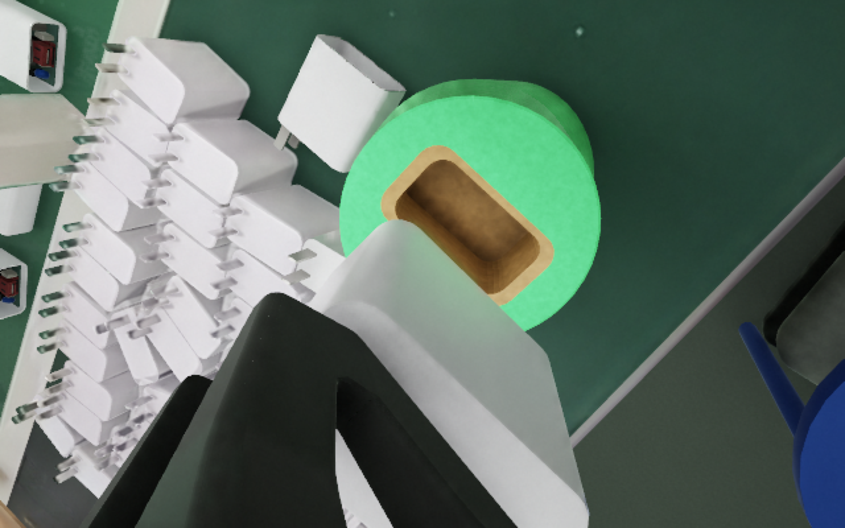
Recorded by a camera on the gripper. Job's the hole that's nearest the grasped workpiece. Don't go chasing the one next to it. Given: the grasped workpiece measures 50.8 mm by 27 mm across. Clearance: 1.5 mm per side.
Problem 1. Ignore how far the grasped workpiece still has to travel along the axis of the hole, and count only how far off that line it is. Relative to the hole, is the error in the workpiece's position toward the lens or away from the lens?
Toward the lens
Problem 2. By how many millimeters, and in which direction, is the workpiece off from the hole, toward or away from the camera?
11.2 mm toward the camera
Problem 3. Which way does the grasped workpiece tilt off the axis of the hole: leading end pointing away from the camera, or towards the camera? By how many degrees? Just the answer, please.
Away, 6°
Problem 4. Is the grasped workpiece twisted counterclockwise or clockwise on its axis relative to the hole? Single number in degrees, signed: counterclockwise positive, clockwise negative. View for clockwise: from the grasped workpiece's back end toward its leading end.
-2
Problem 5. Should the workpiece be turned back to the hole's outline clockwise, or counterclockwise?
counterclockwise
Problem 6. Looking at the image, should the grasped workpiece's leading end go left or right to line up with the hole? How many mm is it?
Right, 6.0 mm
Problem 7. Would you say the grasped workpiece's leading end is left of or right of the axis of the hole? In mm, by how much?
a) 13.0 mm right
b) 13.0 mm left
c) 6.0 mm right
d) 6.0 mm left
d
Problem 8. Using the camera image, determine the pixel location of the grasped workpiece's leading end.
(437, 329)
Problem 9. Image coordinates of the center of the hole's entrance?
(467, 229)
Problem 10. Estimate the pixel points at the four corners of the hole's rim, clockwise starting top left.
(441, 151), (548, 249), (491, 301), (387, 210)
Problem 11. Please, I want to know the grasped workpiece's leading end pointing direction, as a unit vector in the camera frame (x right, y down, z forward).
[0.08, -0.28, 0.96]
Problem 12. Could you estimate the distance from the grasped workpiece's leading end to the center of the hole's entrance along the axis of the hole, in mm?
98.9 mm
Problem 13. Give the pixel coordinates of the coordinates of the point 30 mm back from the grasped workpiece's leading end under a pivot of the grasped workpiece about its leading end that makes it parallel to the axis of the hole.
(427, 410)
